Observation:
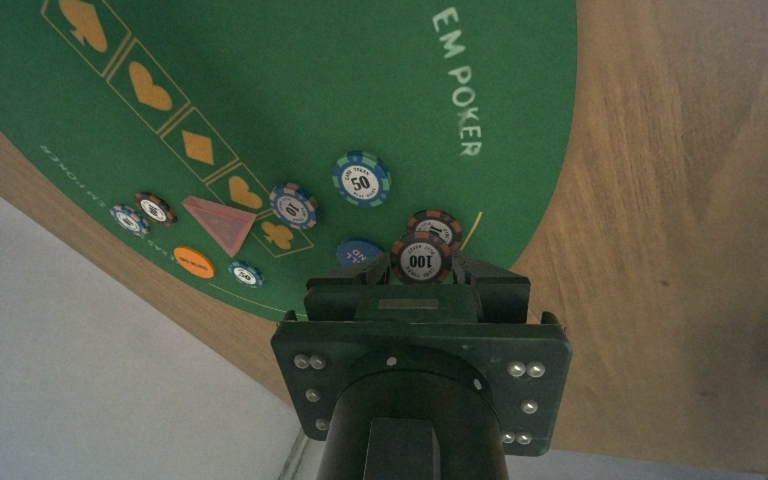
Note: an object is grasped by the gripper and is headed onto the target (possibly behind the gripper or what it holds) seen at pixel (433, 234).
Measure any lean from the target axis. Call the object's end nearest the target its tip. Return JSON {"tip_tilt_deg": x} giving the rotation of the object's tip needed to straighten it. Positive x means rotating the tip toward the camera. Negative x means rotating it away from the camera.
{"tip_tilt_deg": 26.3}
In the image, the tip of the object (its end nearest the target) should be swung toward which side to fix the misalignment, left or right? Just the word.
right
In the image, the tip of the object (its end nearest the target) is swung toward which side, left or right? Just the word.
left
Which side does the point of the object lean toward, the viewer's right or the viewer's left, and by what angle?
The viewer's left, 4.6°
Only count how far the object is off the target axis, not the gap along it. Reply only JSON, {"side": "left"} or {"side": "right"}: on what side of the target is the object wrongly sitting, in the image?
{"side": "left"}
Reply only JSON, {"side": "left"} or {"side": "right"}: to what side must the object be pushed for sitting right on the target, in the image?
{"side": "right"}
